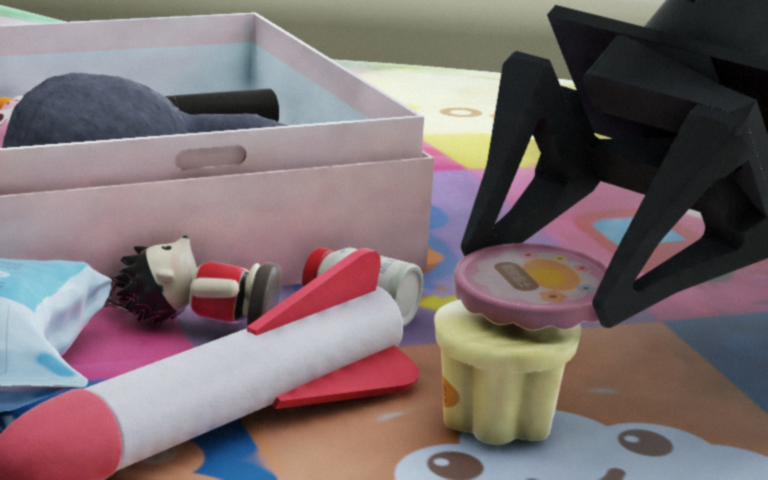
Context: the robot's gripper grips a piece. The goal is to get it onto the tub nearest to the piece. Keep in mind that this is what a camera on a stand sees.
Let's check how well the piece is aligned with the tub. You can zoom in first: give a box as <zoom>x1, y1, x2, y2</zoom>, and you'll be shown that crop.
<zoom>400, 120, 760, 480</zoom>
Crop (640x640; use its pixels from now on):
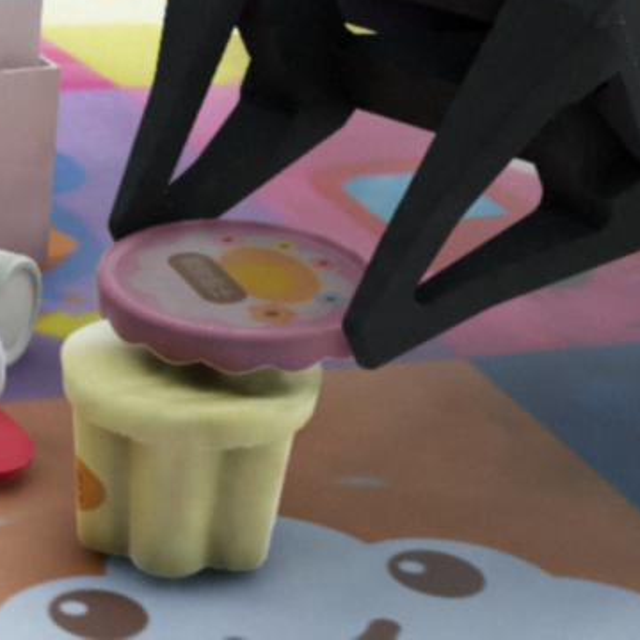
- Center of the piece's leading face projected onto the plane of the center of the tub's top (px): (235, 342)
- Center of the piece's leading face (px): (238, 313)
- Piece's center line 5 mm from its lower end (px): (240, 290)
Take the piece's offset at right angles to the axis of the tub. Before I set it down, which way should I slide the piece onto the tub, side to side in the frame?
Left
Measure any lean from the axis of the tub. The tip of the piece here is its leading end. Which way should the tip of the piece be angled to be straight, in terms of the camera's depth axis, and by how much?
Toward the camera, 3.4°
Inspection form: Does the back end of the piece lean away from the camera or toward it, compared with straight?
The back end leans 3.4° toward the camera.
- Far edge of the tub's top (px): (196, 313)
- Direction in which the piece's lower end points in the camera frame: [-0.03, 0.92, 0.40]
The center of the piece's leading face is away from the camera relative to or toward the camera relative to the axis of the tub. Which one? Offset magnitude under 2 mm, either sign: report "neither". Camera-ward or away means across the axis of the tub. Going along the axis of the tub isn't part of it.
Away
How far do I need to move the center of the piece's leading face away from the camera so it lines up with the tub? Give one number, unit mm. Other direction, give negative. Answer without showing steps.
-12.2
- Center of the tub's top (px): (191, 361)
